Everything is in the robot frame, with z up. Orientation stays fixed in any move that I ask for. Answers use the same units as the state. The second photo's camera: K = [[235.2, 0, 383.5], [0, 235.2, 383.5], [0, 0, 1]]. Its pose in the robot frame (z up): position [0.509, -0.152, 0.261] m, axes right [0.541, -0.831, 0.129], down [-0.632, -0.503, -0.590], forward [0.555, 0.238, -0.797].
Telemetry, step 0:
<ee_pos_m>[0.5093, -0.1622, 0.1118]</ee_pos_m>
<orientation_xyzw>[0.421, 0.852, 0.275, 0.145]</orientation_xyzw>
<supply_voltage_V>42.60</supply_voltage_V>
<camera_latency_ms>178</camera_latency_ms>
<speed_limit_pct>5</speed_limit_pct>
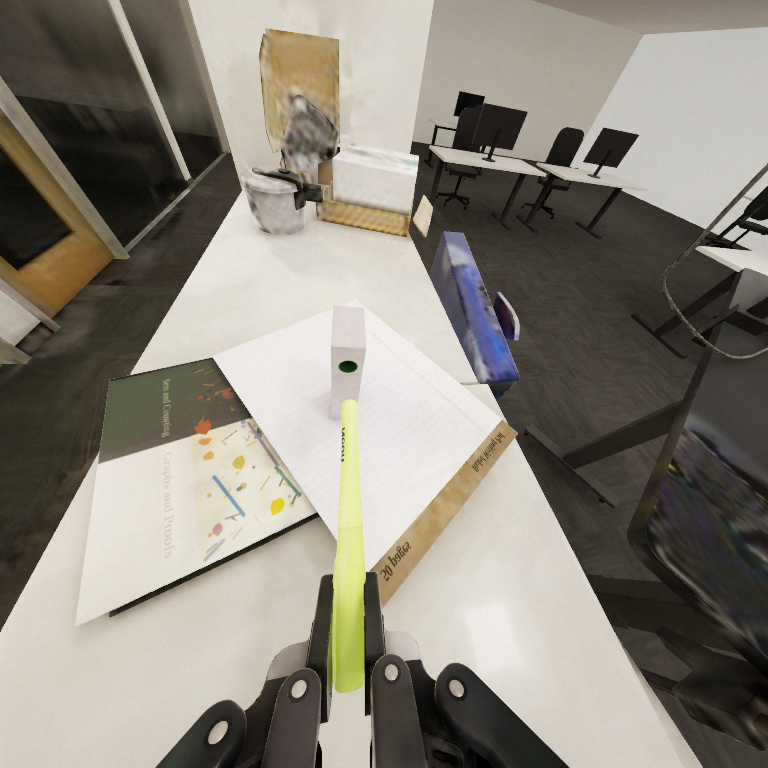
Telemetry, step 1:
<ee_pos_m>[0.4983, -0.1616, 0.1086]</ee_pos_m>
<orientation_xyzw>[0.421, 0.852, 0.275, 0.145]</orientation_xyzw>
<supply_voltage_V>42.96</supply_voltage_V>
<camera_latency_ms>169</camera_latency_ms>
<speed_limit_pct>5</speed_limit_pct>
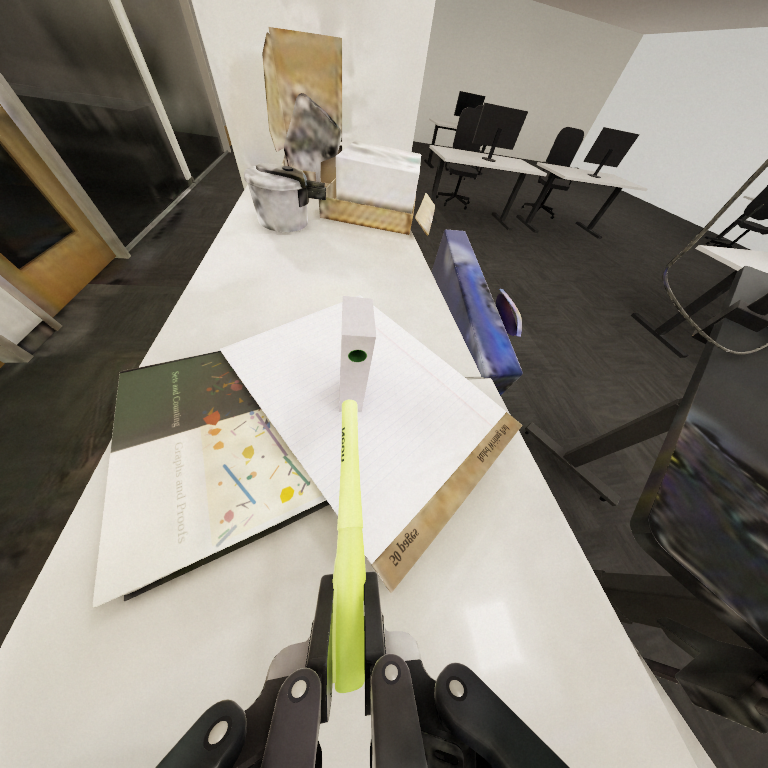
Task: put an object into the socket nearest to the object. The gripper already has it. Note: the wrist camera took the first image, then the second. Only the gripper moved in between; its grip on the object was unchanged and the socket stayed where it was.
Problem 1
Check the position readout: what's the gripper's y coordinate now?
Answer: -0.1616 m

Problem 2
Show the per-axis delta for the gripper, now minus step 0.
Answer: [-0.0110, 0.0006, -0.0032]
